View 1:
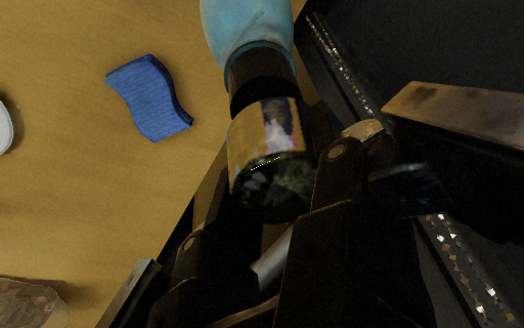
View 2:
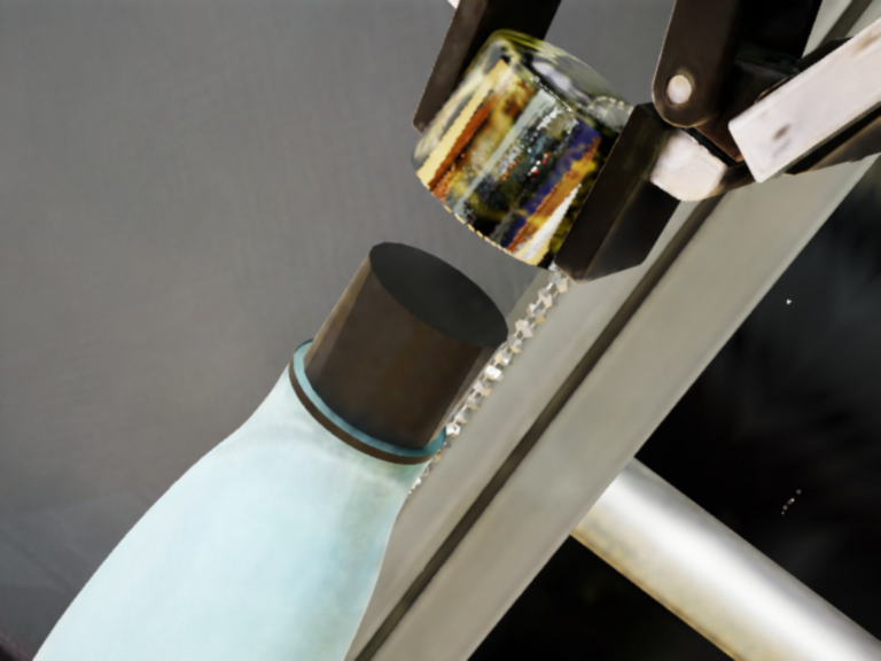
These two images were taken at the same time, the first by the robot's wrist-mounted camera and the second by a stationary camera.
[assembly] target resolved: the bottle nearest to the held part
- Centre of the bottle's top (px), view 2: (440, 292)
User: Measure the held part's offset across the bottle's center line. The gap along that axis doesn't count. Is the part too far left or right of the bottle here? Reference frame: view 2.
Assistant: left
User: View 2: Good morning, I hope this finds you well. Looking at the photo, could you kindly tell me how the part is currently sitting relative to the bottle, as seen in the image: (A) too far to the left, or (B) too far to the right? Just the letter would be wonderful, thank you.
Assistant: A
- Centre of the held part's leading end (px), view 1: (274, 136)
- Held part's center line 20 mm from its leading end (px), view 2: (550, 128)
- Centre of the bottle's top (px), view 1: (267, 109)
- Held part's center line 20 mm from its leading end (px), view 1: (282, 174)
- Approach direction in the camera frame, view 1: [-0.11, -0.69, 0.72]
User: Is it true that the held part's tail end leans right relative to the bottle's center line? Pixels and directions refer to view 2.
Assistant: Yes
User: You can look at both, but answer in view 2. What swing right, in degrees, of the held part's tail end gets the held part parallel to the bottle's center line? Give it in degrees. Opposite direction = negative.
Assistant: -3
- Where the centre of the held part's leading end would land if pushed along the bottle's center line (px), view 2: (436, 289)
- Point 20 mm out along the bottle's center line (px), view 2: (491, 215)
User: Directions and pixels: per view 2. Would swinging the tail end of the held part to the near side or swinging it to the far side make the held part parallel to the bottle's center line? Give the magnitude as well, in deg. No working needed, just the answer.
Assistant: Near side, 1°
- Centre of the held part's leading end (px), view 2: (490, 208)
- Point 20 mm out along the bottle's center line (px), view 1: (273, 137)
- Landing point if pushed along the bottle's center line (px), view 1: (268, 107)
